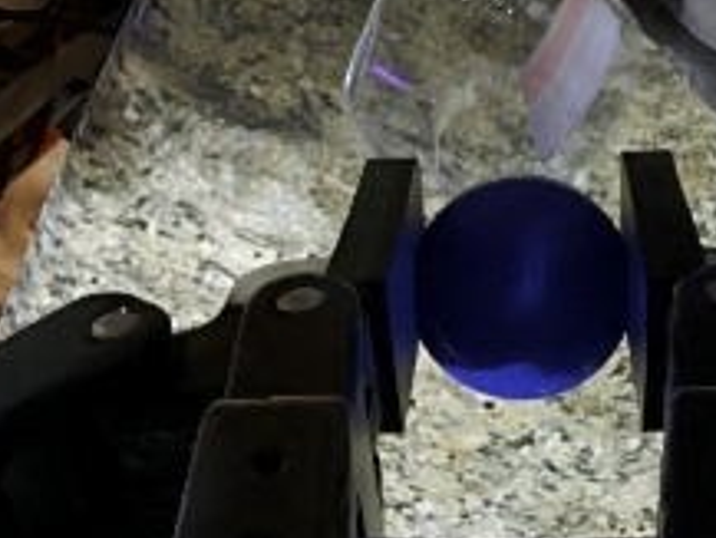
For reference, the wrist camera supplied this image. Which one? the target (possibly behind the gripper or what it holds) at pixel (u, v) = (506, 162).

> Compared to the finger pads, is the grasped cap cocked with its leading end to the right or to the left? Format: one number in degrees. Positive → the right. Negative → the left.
-1

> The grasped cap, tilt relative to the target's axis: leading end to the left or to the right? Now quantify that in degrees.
Right, 1°

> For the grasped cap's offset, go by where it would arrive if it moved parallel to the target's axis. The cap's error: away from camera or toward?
Away from the camera.

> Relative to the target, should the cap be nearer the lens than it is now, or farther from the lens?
Nearer

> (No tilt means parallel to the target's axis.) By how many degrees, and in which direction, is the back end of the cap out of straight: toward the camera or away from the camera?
23°, toward the camera

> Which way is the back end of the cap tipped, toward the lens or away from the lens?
Toward the lens
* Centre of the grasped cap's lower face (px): (521, 275)
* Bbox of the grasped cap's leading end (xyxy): [417, 172, 624, 375]
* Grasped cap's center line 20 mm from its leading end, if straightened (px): (532, 349)
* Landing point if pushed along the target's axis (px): (509, 194)
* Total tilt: 23°
